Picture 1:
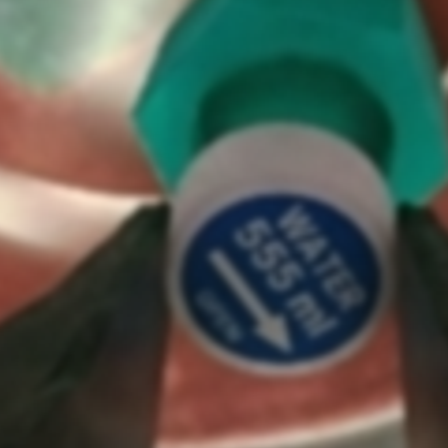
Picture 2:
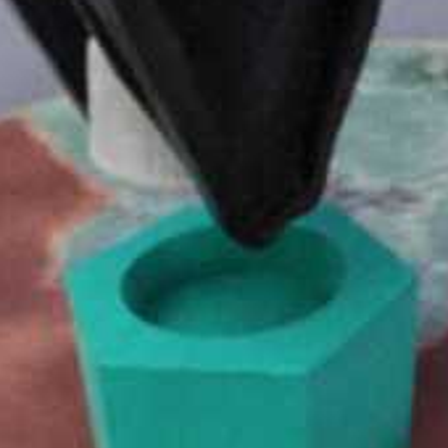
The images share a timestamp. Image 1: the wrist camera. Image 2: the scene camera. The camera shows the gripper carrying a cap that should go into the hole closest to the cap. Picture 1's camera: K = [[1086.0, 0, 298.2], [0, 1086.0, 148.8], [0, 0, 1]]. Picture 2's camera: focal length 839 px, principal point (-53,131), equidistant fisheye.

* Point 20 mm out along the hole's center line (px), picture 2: (218,131)
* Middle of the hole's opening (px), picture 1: (291,146)
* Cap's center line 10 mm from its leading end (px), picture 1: (281,262)
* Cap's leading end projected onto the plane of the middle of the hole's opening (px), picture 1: (292,155)
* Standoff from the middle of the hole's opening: 18.4 mm
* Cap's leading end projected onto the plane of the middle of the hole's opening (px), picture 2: (223,276)
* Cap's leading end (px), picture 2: (209,146)
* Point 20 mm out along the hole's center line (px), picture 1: (280,222)
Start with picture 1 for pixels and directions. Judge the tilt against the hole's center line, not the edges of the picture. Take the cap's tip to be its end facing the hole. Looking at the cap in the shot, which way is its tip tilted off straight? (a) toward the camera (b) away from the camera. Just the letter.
b
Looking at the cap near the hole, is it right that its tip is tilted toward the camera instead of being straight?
No
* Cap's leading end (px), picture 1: (282,225)
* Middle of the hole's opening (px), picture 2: (233,272)
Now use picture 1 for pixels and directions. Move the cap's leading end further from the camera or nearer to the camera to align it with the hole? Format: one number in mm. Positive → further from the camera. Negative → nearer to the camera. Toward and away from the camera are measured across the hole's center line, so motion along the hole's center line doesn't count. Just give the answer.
-1.5
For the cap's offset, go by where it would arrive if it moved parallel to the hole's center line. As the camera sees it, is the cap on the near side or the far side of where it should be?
the far side
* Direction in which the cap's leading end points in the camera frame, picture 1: [0.00, -0.41, 0.91]
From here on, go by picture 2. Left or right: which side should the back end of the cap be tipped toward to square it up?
Left
